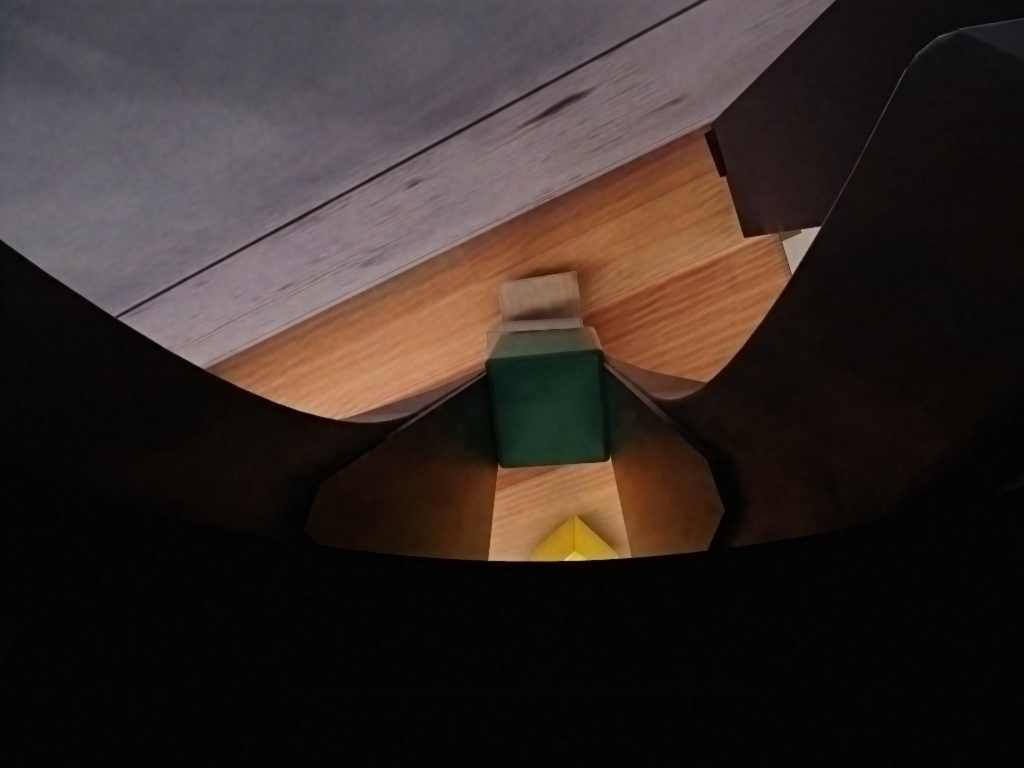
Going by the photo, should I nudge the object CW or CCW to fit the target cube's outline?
Nudge it 2° CW.
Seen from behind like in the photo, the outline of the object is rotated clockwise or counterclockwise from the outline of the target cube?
counterclockwise
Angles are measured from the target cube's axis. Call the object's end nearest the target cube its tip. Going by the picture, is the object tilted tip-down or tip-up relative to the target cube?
tip-up
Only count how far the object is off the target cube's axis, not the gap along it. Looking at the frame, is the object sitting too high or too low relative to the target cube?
Too high
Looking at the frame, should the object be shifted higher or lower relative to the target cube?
Lower
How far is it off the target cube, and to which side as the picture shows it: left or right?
4.9 mm to the right
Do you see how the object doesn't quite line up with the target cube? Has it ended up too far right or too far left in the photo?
It's ended up too far right.
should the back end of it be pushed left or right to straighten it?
left
